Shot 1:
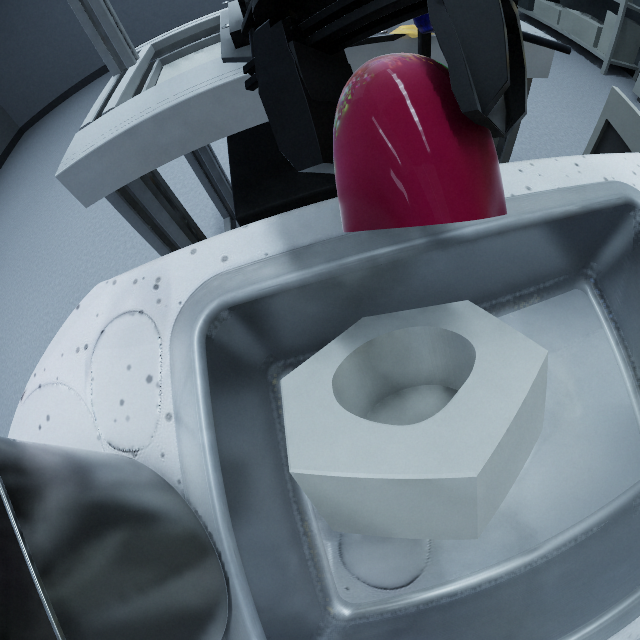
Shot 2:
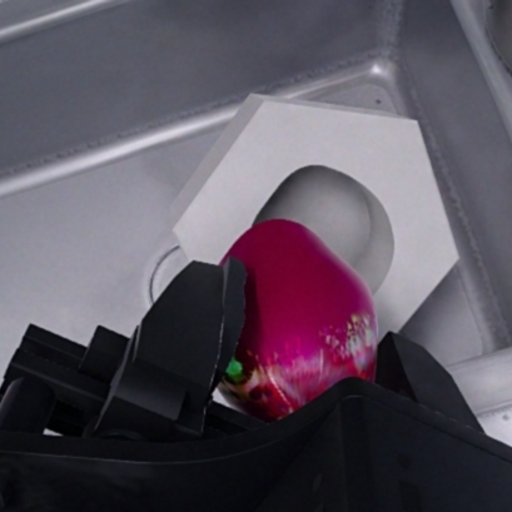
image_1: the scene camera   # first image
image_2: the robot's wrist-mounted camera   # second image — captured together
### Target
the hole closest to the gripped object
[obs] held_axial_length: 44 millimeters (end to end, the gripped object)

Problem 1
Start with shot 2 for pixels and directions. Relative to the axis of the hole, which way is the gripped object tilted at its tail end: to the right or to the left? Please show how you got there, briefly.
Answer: Leading end at (287, 304)
30 mm back along its center line: (290, 376)
If it were straight, that would be at (311, 353)
The difference has a component of 20.5 px to the left
At about 4.92 px/mm, that's 20.5 / 4.92 = 4.2 mm
Its tail end leans asin(4.2 / 30) = 8° that way, so its leading end points to the right
Final answer: left
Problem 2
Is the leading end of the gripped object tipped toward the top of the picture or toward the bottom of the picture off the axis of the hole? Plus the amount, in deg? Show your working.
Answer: Leading end at (287, 304)
30 mm back along its center line: (290, 376)
If it were straight, that would be at (311, 353)
The difference has a component of 23.2 px toward the bottom of the picture
At about 4.57 px/mm, that's 23.2 / 4.57 = 5.1 mm
Its tail end leans asin(5.1 / 30) = 10° that way, so its leading end points toward the top of the picture
Final answer: 10 degrees up
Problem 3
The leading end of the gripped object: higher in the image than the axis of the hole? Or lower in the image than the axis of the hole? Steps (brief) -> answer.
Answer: Leading end at (287, 304), hole at (321, 245)
Gap along the axis ≈ 38.2 mm
Pushed straight in, it lands at (265, 261)
Its miss has a component of 13.6 px toward the bottom of the picture
Scale that way ≈ 3.44 px/mm
Offset = 13.6 / 3.44 = 4.0 mm
Final answer: lower
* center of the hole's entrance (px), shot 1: (401, 368)
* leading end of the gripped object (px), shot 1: (424, 221)
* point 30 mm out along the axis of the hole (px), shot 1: (371, 273)
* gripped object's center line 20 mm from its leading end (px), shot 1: (410, 140)
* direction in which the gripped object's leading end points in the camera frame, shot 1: [0.18, 0.94, 0.29]
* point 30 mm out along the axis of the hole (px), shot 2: (346, 275)
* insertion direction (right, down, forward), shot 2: [-0.14, -0.39, 0.91]
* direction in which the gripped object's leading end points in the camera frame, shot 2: [0.00, -0.54, 0.84]
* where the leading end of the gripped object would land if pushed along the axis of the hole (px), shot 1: (453, 349)
